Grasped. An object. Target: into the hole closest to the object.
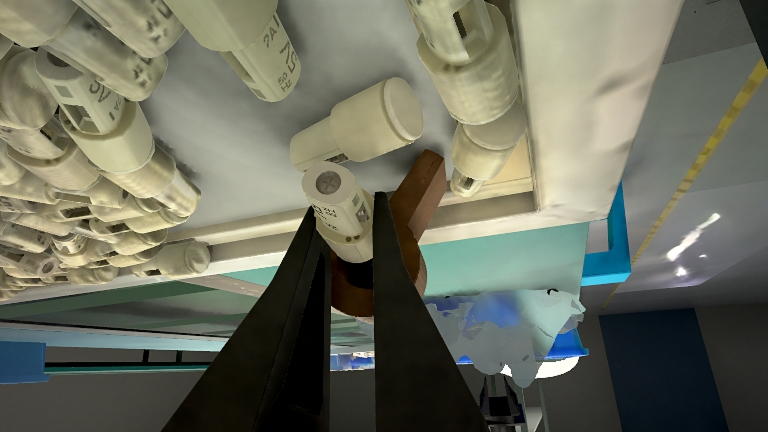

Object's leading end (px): [358, 237]
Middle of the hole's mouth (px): [364, 260]
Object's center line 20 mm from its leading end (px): [347, 217]
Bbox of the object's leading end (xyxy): [331, 212, 384, 263]
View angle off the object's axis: 21°
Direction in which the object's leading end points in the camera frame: [0.11, 0.36, 0.93]
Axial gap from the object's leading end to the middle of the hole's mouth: 10.7 mm
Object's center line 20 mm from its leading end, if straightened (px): [342, 219]
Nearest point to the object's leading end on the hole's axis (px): [358, 253]
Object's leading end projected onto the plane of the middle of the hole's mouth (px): [364, 245]
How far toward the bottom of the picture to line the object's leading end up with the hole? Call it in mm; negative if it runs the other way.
+5.8
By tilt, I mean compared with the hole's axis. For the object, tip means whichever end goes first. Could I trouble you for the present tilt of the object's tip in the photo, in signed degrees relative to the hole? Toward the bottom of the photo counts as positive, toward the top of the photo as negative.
+2°
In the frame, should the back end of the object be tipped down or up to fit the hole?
down
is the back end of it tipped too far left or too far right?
right
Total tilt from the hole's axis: 4°
